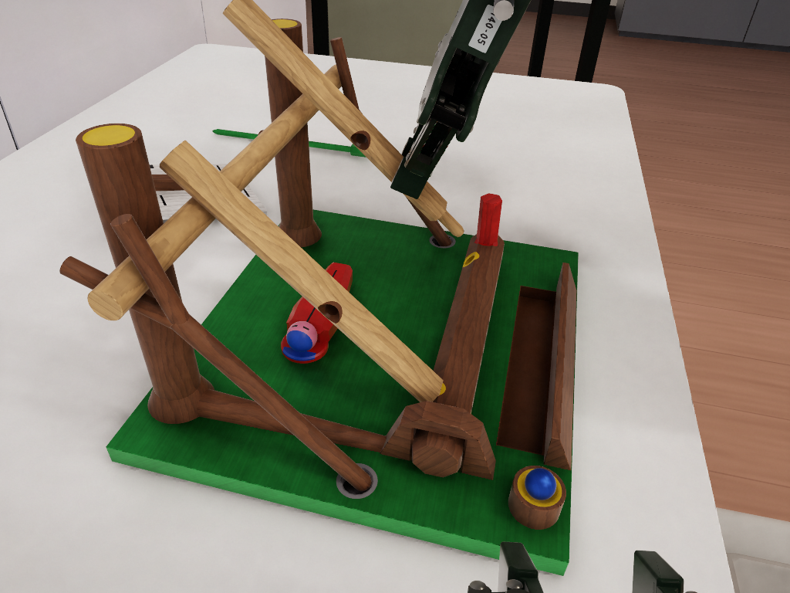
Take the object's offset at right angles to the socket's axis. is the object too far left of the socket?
no
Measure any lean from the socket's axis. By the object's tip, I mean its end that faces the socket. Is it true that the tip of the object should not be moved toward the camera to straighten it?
No
